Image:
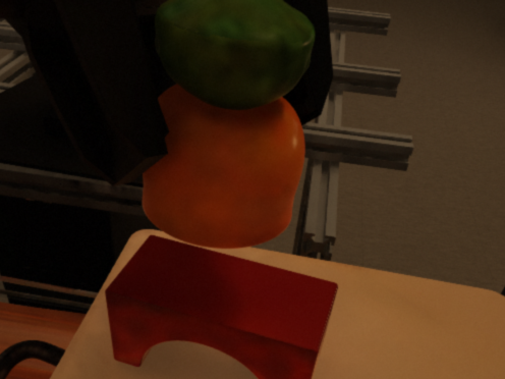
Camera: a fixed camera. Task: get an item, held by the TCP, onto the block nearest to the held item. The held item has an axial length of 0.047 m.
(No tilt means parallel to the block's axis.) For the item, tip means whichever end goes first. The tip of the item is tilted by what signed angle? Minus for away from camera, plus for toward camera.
+2°
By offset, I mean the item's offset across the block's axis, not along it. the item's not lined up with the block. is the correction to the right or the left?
to the right
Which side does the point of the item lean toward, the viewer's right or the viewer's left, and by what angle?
The viewer's left, 3°
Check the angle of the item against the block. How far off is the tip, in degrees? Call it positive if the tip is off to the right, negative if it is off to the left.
-3°
